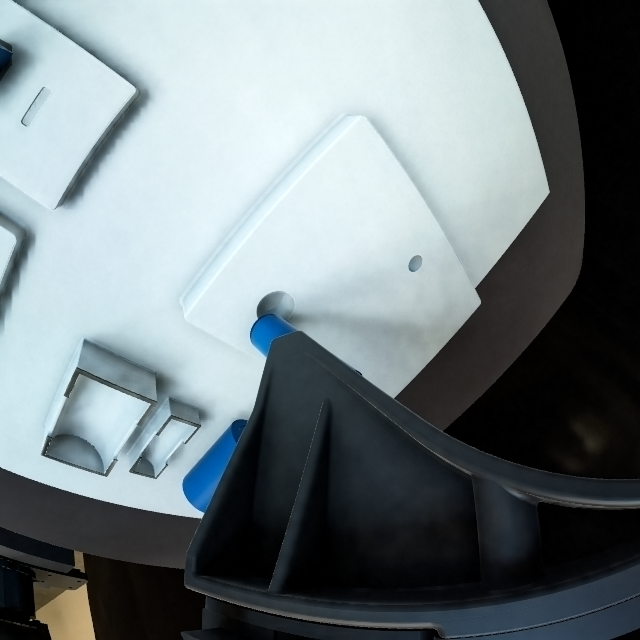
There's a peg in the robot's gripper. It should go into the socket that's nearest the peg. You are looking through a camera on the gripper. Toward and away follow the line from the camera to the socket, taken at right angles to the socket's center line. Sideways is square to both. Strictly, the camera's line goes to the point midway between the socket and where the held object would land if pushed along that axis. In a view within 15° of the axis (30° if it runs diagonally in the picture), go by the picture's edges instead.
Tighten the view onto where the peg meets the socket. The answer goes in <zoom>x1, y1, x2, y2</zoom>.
<zoom>200, 250, 310, 360</zoom>
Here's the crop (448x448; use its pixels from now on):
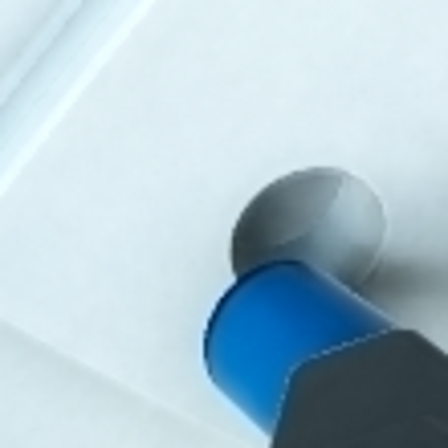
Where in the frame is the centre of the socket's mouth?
x=309, y=241
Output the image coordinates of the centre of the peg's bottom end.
x=272, y=332
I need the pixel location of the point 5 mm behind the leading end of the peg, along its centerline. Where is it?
x=296, y=352
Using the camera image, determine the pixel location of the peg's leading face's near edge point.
x=237, y=276
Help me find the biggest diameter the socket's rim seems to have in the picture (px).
162 px
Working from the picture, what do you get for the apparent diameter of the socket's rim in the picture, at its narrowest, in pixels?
132 px
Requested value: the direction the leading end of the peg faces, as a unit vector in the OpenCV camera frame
[-0.59, -0.35, 0.72]
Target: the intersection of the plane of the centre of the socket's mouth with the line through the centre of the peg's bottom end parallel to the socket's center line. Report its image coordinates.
x=251, y=293
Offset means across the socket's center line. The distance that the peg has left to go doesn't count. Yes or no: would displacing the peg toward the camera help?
Yes
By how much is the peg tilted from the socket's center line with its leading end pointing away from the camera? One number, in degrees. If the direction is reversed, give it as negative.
+2
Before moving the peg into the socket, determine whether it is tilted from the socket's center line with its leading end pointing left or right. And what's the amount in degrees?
left, 14°
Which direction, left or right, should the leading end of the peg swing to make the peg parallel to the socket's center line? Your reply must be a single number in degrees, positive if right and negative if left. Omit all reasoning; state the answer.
+14
